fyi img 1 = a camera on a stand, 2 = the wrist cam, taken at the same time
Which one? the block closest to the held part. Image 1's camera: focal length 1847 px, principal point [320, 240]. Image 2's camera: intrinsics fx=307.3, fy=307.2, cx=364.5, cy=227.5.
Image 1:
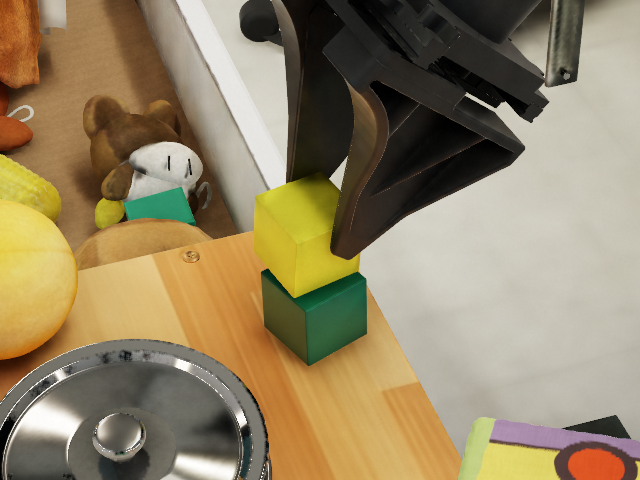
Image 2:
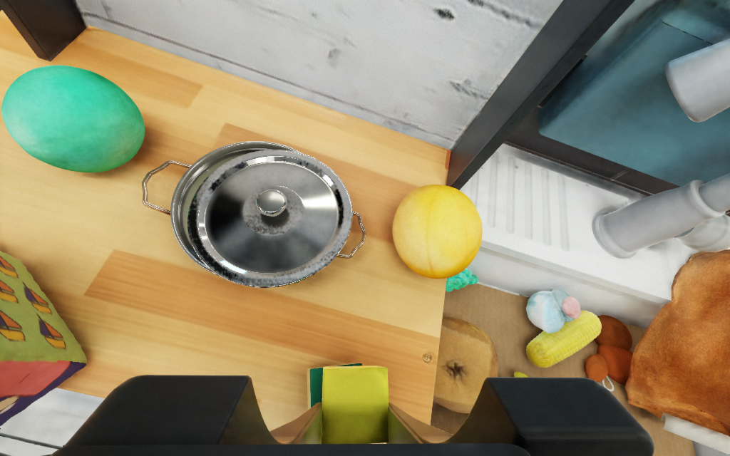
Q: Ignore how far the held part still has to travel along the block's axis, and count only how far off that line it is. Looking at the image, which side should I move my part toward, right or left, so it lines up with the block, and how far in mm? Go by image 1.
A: Right, 3 mm

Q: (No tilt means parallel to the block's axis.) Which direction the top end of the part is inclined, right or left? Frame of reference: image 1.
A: It is inclined to the right.

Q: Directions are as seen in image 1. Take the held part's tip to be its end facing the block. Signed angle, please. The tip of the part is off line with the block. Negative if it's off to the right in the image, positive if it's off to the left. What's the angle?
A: 4.0°

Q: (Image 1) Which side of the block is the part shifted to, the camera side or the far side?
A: The far side, 6 mm.

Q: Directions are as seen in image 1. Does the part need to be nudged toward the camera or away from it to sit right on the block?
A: Toward it

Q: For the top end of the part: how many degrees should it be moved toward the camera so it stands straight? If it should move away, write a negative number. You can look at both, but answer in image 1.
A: -3.2°

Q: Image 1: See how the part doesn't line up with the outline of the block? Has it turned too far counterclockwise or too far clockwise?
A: clockwise

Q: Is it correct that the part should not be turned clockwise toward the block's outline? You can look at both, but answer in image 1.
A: Yes
